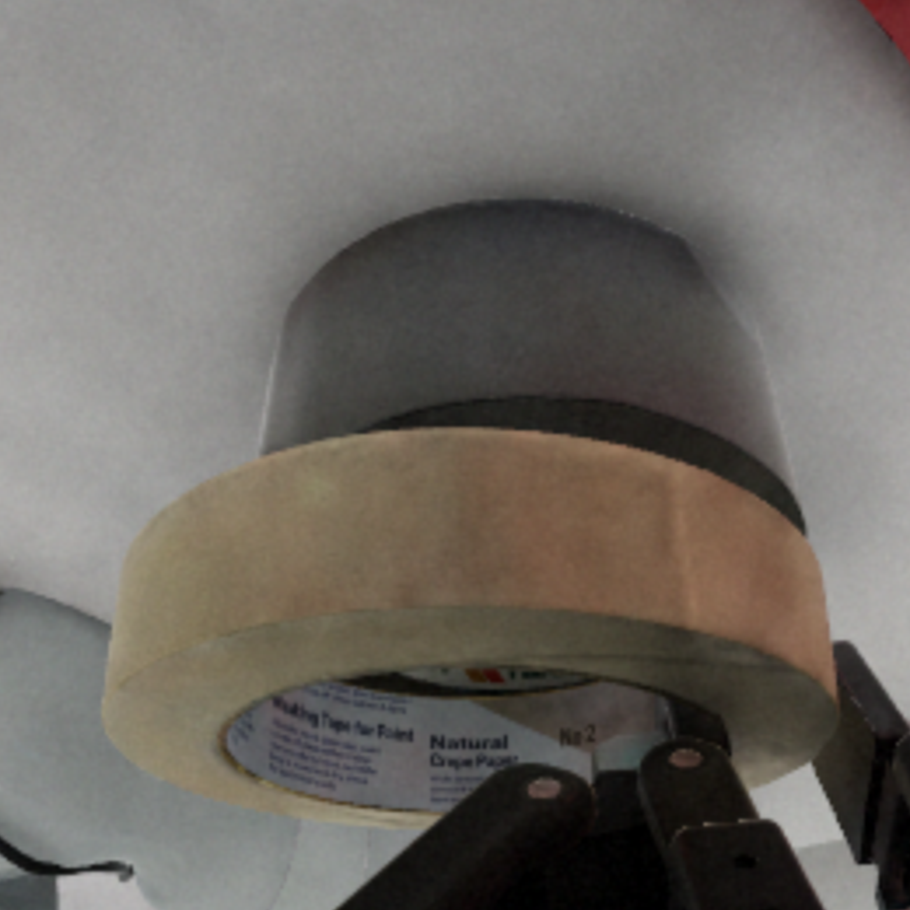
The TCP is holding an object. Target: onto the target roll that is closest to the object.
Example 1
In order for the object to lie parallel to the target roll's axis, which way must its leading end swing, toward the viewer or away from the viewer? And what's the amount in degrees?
Away, 8°
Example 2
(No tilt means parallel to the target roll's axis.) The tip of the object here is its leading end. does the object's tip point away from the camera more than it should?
no
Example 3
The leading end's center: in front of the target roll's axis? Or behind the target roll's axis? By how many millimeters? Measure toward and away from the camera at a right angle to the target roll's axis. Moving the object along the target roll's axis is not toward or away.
In front, 9 mm
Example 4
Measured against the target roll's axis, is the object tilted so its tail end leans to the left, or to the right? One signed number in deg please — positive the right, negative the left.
-1
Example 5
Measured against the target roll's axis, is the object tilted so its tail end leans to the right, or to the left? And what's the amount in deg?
Left, 1°
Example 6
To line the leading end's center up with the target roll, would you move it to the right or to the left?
Right
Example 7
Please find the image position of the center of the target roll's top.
[525, 595]
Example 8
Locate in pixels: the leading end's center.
[471, 617]
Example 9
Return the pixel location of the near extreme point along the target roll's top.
[529, 393]
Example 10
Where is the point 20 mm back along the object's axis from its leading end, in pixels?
[471, 731]
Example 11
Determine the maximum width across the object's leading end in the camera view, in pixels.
699 px
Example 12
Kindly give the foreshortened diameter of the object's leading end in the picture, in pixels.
300 px
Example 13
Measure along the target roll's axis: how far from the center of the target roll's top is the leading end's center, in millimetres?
10 mm
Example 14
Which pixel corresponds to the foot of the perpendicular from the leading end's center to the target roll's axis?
[527, 642]
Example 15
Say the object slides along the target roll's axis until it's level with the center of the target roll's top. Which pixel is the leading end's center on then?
[471, 568]
